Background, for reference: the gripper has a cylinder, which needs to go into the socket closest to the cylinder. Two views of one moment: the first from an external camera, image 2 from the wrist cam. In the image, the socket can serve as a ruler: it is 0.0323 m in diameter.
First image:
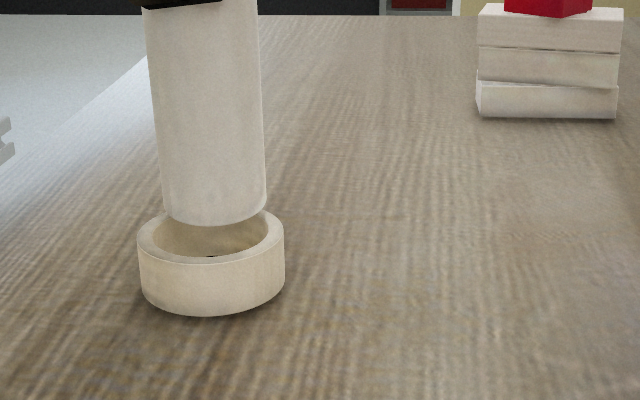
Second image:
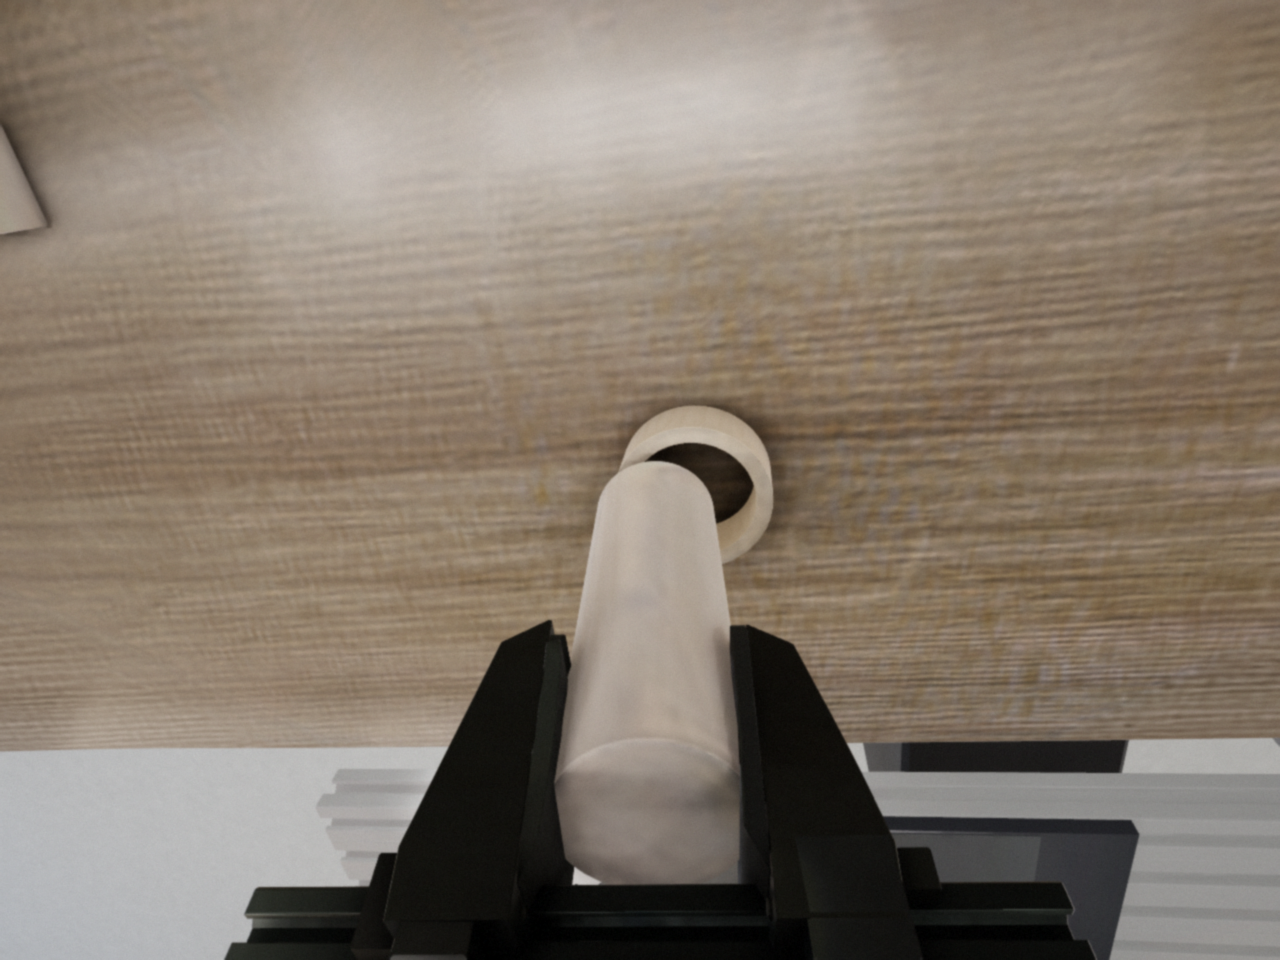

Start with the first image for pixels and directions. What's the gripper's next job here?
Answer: Tilt the cylinder's rear end 6° farther from the camera, pivoting on its leading end. Move the cylinder 2 mm left and 9 mm closer to the camera. Then guide it straight in.
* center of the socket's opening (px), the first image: [210, 231]
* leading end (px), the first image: [215, 201]
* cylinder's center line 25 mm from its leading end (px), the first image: [209, 121]
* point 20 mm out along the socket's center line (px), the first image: [205, 164]
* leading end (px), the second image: [655, 513]
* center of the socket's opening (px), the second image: [692, 501]
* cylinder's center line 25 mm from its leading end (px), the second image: [654, 565]
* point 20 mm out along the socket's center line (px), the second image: [687, 541]
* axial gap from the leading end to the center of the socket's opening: 5 mm
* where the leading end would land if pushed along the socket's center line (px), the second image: [657, 504]
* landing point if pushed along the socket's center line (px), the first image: [216, 217]

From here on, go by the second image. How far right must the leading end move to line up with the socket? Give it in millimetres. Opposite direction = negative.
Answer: 9

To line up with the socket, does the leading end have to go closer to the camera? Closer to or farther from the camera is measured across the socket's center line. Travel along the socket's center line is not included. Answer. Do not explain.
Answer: yes

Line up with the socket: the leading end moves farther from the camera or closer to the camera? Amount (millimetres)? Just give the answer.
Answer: 3 mm closer
